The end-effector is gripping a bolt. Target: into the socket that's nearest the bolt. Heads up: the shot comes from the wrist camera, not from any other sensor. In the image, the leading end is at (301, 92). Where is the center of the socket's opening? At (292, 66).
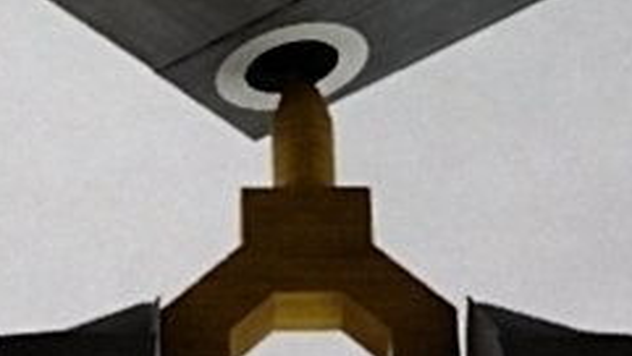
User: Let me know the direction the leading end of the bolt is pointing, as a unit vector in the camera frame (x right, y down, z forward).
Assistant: [0.00, -0.72, 0.69]
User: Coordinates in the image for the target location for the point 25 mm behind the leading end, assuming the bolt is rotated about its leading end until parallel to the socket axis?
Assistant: (367, 324)
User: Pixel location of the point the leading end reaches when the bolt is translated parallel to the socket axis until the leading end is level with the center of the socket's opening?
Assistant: (293, 66)
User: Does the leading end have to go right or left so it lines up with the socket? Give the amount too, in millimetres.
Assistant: Left, 0.2 mm
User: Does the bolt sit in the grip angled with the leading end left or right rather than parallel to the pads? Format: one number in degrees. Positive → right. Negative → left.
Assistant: 0
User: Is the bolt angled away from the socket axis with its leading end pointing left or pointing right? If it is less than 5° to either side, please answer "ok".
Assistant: Right
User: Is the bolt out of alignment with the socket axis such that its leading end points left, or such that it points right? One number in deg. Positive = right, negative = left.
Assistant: 11
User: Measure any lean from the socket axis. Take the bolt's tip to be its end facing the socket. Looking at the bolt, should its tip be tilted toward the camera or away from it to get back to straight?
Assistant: toward
